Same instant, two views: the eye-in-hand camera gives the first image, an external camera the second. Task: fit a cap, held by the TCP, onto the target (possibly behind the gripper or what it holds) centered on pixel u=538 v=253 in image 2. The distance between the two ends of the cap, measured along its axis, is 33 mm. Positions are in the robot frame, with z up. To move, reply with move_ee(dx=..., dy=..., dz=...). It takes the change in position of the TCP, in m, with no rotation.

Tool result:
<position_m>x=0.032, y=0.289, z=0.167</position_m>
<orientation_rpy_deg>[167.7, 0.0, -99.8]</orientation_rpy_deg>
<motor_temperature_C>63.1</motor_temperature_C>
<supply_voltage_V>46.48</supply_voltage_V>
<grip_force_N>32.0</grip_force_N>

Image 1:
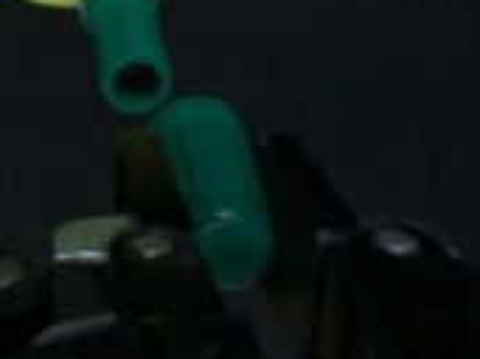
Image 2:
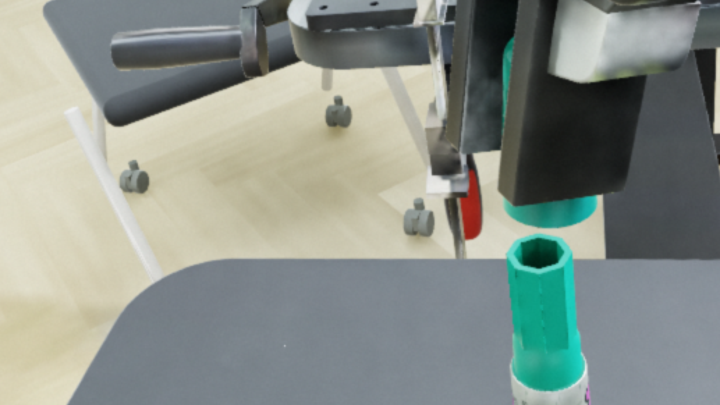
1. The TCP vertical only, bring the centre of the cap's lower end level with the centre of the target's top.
move_ee(dx=0.000, dy=0.000, dz=-0.017)
